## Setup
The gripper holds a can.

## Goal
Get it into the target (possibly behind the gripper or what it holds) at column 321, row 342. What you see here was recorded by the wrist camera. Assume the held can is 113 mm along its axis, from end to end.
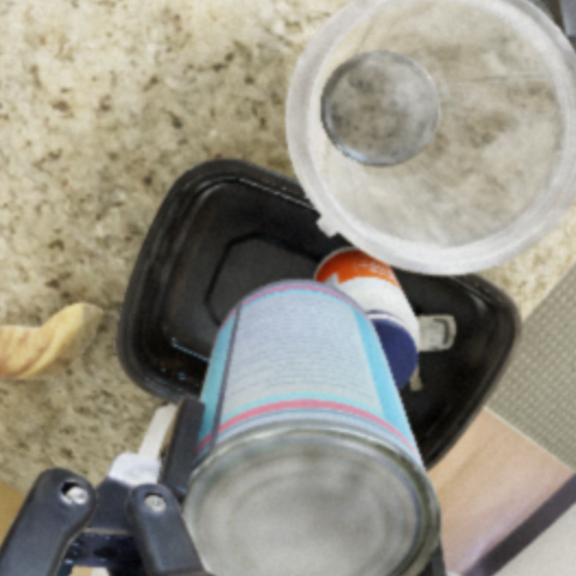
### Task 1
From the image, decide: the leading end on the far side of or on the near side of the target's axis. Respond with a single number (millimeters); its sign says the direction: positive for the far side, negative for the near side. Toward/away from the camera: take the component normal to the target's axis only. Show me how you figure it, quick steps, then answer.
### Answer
Leading end at [296, 356], target at [321, 342]
Gap along the axis ≈ 71.1 mm
Pushed straight in, it lands at [295, 298]
Its miss has a component of 45.8 px to the near side
Scale that way ≈ 1.64 px/mm
Offset = 45.8 / 1.64 = 27.9 mm
So: -27.9
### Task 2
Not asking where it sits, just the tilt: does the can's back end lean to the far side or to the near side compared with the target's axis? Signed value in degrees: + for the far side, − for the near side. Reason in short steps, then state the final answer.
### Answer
If it were straight, the can would be seen about 27° from end-on
It's seen about 26° from end-on
Its back end leans 27 - 26 = 1° to the near side, so its leading end points to the far side
So: -1
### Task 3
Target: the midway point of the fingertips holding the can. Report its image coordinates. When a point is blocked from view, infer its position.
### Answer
[304, 454]
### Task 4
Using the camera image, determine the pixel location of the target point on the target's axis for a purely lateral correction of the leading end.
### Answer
[329, 408]
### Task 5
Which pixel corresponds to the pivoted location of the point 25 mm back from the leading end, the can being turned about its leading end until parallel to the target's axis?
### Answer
[297, 384]
